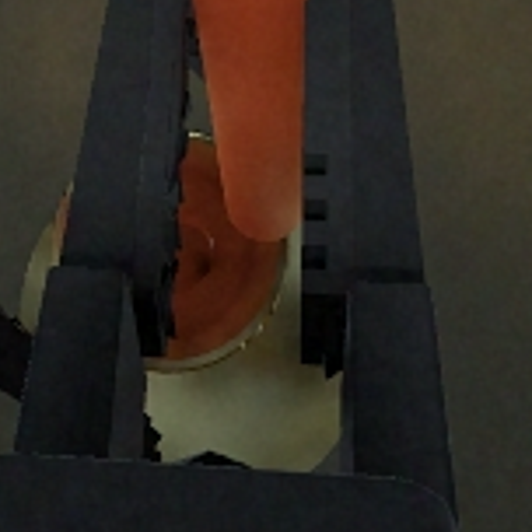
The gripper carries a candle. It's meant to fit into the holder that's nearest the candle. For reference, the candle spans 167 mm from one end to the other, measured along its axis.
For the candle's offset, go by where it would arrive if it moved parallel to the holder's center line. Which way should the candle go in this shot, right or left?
It should go left.
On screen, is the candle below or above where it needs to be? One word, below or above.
above
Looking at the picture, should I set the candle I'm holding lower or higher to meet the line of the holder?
lower
